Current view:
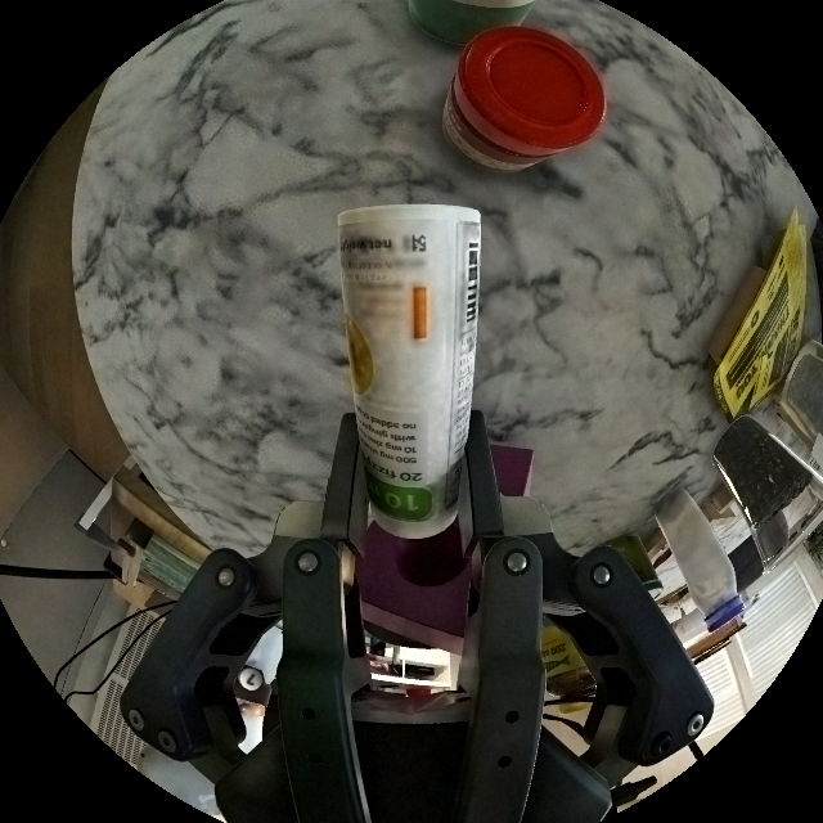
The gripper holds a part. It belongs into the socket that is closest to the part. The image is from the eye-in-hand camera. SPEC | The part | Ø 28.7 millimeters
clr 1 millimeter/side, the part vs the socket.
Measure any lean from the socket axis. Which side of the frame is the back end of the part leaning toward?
Right

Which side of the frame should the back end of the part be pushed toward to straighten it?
Left

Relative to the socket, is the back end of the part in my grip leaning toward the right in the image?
Yes
